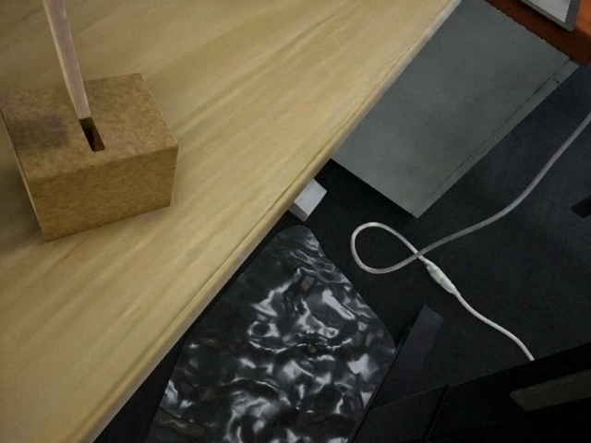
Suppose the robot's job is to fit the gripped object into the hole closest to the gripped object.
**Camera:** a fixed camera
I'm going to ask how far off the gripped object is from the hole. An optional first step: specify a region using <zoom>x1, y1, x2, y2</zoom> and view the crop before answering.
<zoom>0, 0, 210, 210</zoom>
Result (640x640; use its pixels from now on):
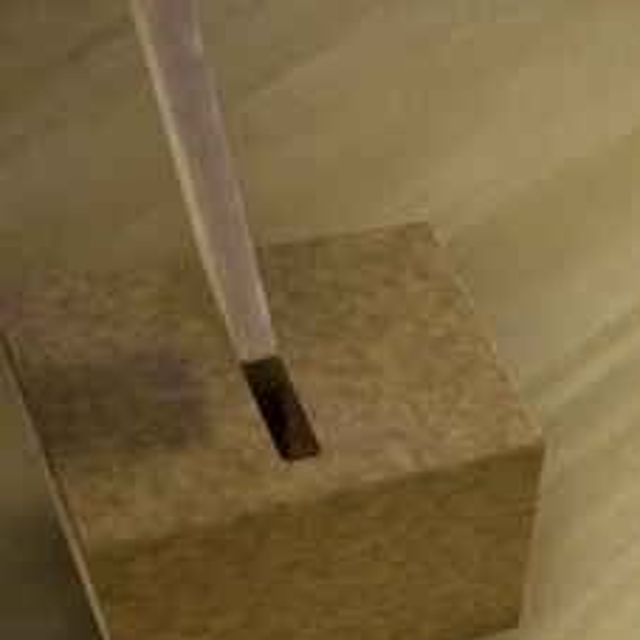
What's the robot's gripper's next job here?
Tilt the gripped object's top 5° right, pivoting on its leading end. Shift the gripped object 2.3 mm right and 2.4 mm towards the camera. Then slide it straight in.
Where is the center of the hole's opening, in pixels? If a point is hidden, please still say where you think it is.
(280, 408)
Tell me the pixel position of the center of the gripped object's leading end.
(244, 322)
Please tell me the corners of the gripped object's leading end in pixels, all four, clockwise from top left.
(207, 280), (242, 273), (281, 365), (245, 373)
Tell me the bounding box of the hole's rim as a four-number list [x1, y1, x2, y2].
[240, 357, 321, 460]
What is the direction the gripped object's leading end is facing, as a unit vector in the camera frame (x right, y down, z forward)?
[-0.22, 0.45, 0.86]
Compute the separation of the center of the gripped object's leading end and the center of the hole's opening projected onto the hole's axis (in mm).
9.1 mm
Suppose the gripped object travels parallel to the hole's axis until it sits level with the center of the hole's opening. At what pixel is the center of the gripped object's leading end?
(252, 388)
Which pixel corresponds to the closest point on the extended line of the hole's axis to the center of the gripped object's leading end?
(274, 343)
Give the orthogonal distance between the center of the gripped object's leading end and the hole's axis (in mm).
3.3 mm
